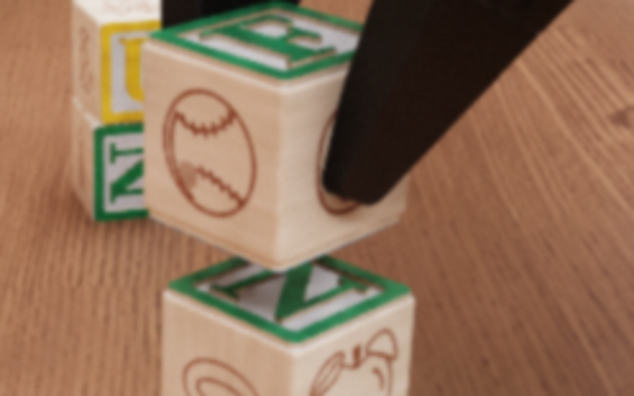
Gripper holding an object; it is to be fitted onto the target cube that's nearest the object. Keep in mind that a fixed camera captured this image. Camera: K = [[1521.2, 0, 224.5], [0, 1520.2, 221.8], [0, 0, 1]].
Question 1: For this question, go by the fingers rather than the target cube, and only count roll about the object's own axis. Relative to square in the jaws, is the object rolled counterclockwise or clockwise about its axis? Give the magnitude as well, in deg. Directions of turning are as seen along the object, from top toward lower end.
Clockwise, 1°

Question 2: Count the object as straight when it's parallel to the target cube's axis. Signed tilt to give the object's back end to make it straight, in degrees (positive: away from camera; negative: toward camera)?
+2°

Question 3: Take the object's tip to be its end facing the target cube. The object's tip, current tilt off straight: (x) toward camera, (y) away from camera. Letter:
y

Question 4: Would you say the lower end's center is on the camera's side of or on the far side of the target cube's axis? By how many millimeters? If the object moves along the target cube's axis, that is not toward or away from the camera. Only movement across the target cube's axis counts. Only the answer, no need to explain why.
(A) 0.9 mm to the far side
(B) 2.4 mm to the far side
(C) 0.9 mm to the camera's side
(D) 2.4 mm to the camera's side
D

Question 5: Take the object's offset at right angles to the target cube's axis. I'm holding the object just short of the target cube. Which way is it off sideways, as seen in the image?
Left.

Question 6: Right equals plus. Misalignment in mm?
-2.8 mm

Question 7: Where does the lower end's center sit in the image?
(274, 218)

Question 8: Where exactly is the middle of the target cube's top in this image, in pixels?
(289, 286)

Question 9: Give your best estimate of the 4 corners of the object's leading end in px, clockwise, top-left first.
(143, 216), (271, 169), (405, 220), (278, 275)

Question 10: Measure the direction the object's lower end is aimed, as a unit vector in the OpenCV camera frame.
[-0.02, 0.91, 0.40]

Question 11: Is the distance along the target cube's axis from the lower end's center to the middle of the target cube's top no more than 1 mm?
No

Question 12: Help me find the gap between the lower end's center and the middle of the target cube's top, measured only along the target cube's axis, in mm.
12.7 mm

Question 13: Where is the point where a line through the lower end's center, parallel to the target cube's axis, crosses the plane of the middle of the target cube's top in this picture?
(271, 291)
